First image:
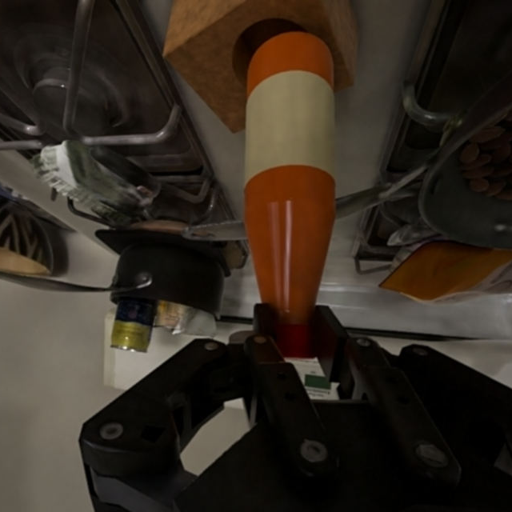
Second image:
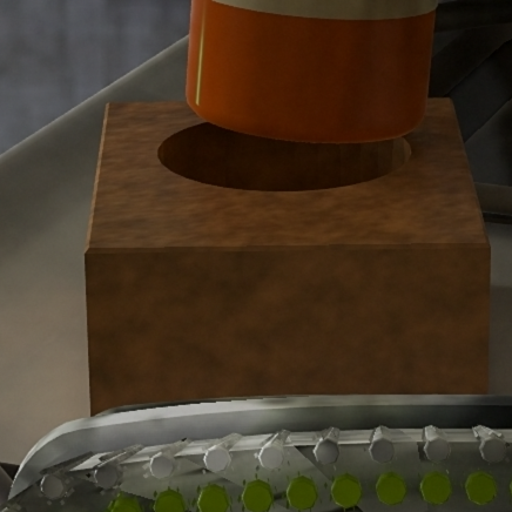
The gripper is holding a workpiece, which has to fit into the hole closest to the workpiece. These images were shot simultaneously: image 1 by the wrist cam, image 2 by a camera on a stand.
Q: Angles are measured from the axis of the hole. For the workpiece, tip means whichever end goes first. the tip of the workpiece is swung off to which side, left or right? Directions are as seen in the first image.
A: left
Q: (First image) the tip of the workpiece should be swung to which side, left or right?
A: right
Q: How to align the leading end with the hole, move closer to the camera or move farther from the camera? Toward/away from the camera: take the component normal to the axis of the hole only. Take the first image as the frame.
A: Farther
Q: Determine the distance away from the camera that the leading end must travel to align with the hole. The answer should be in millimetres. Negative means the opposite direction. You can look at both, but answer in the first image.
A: 1
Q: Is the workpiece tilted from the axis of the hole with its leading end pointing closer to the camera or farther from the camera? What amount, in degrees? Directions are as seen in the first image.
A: Closer, 2°
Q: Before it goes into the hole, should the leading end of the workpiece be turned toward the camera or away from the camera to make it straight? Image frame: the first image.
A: away
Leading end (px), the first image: (289, 69)
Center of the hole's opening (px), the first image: (274, 63)
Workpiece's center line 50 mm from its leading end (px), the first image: (289, 149)
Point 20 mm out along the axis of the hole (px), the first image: (270, 93)
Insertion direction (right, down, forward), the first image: [0.14, -0.98, 0.16]
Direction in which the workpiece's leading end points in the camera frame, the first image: [0.03, -0.99, 0.14]
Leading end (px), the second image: (304, 118)
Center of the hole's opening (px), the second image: (284, 150)
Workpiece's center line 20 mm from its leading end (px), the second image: (312, 19)
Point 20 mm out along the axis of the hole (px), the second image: (283, 52)
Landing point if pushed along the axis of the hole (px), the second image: (304, 137)
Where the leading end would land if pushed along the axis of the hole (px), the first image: (290, 63)
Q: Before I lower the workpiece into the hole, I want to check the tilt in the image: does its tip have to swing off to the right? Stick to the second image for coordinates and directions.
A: Yes
